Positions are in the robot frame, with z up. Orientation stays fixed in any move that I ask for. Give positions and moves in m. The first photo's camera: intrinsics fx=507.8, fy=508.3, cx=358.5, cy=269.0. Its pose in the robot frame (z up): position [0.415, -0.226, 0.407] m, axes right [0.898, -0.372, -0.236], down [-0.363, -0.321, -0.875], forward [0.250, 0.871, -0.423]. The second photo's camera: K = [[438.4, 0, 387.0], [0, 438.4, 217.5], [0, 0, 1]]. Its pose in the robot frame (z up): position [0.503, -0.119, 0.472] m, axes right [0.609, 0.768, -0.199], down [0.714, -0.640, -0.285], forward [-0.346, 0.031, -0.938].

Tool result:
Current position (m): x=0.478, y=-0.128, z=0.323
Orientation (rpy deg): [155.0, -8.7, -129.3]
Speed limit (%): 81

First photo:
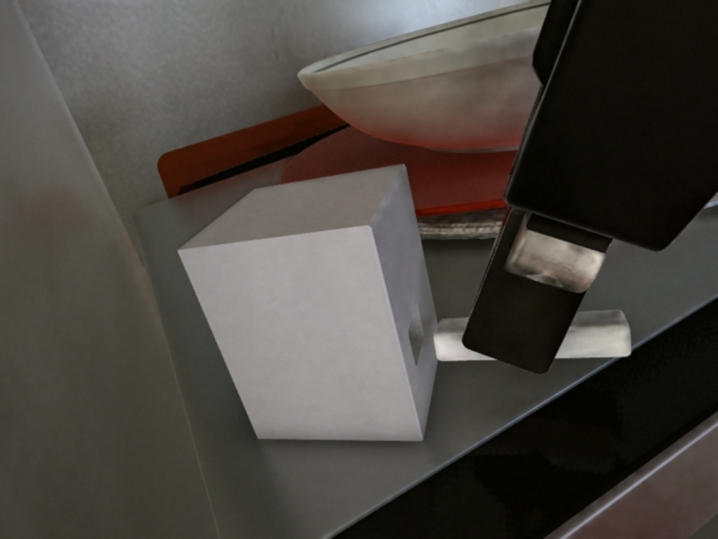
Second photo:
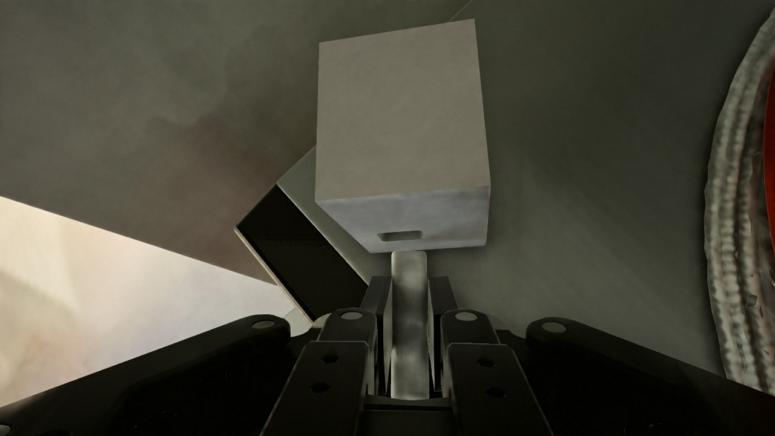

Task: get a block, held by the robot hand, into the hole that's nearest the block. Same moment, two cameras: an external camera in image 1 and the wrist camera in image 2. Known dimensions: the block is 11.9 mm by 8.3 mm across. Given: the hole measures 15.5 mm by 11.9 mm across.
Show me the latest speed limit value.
81%
